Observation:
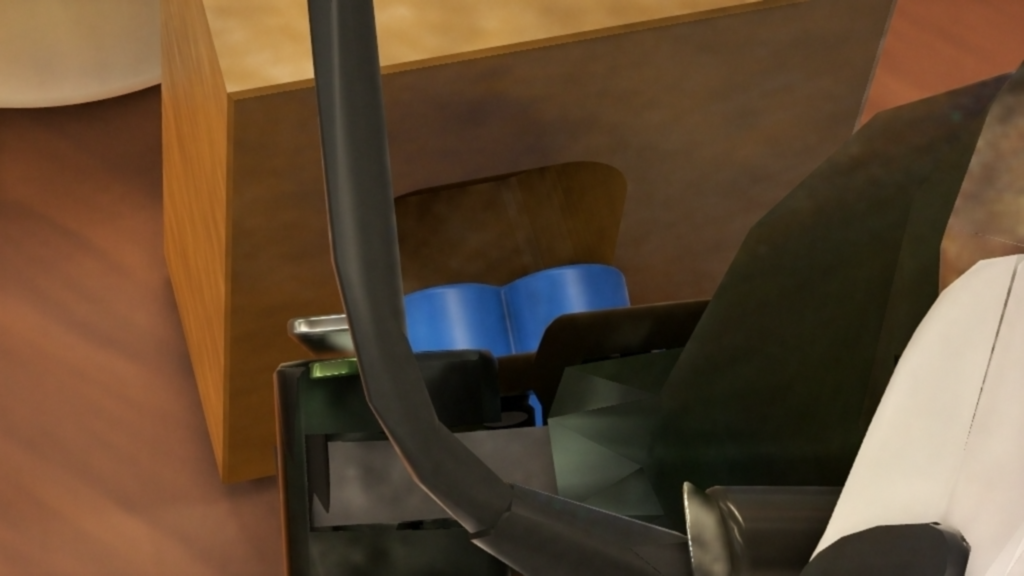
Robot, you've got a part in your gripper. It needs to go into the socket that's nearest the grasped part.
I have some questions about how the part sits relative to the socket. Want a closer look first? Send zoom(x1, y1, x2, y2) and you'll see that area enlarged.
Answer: zoom(240, 0, 750, 510)
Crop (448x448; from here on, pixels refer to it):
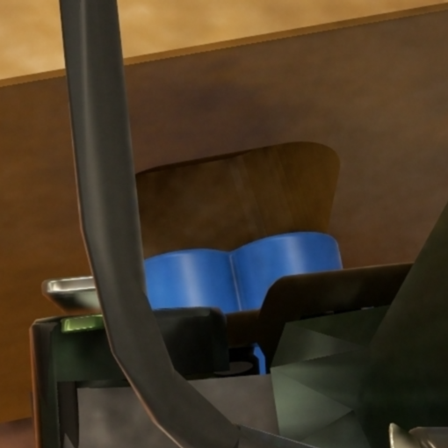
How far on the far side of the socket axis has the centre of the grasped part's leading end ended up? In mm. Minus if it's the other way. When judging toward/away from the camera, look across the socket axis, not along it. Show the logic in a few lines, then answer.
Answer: Leading end at (225, 275), socket at (215, 221)
Gap along the axis ≈ 9.2 mm
Pushed straight in, it lands at (211, 228)
Its miss has a component of 5.1 px to the far side
Scale that way ≈ 3.04 px/mm
Offset = 5.1 / 3.04 = 1.7 mm
=> +1.7
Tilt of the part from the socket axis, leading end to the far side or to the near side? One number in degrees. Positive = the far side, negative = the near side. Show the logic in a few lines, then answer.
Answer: If it were straight, the part would be seen about 61° from end-on
It's seen about 73° from end-on
Its rear end leans 73 - 61 = 12° to the far side, so its leading end points to the near side
=> -12
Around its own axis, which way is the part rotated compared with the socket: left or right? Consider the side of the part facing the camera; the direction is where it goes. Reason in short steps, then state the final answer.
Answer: Across its leading end, its midline runs from (118, 293) to (332, 258)
Matched to the socket, that would run from (118, 290) to (331, 261)
So it's rolled about 4° left
=> Left
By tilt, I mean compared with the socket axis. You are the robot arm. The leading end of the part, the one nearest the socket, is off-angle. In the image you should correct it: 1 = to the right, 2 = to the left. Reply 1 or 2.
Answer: 2
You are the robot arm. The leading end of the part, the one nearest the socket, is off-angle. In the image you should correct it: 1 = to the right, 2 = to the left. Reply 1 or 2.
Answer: 2
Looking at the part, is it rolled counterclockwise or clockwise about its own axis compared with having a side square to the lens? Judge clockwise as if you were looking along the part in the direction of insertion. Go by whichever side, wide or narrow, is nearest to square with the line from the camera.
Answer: Clockwise
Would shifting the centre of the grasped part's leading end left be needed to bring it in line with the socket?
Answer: No
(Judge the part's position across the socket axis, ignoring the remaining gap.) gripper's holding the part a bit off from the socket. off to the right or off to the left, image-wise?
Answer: to the left
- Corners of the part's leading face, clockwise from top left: (119, 258), (341, 223), (323, 291), (116, 325)
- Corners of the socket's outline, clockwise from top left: (99, 176), (347, 131), (320, 263), (89, 307)
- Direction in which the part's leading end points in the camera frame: [-0.18, -0.94, 0.30]
